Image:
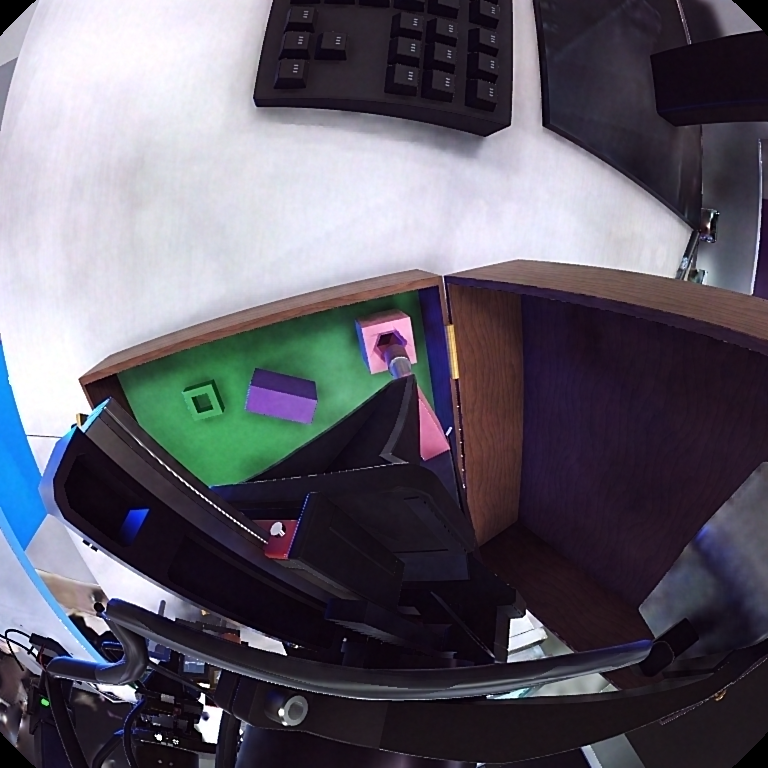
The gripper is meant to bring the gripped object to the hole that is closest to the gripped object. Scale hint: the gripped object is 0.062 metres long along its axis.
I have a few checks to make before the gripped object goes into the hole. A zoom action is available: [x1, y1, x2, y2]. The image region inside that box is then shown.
[340, 320, 440, 420]
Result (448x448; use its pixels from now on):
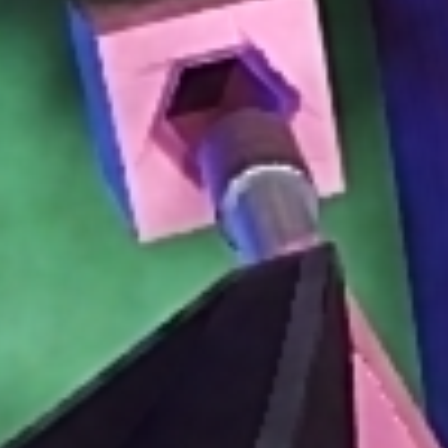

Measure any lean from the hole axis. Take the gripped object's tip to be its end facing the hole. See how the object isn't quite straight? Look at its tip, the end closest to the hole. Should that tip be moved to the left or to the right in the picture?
Left

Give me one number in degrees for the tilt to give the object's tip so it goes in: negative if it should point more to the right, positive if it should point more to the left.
+5°

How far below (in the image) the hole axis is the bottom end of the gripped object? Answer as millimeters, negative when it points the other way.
2.7

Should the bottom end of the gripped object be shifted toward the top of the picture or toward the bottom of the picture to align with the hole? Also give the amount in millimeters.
2.7 mm up

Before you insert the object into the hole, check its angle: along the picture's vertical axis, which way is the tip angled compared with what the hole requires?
Up

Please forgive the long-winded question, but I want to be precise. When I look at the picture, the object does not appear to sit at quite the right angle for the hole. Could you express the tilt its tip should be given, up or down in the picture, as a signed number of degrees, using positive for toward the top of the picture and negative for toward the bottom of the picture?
-10°

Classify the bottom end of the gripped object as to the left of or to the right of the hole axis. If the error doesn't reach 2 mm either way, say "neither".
neither

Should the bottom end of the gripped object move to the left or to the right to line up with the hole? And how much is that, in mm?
1.4 mm left

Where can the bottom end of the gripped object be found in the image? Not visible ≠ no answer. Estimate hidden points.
(248, 151)

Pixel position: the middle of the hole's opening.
(224, 116)

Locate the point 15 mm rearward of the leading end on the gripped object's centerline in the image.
(271, 217)

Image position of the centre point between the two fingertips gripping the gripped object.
(356, 398)

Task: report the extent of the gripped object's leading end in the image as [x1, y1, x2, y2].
[198, 107, 296, 194]

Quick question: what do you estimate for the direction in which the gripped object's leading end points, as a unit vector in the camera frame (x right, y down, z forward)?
[-0.14, -0.54, 0.83]

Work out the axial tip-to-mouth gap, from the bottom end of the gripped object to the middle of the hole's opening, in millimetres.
5.4

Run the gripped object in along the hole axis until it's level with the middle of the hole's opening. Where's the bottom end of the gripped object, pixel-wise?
(236, 138)
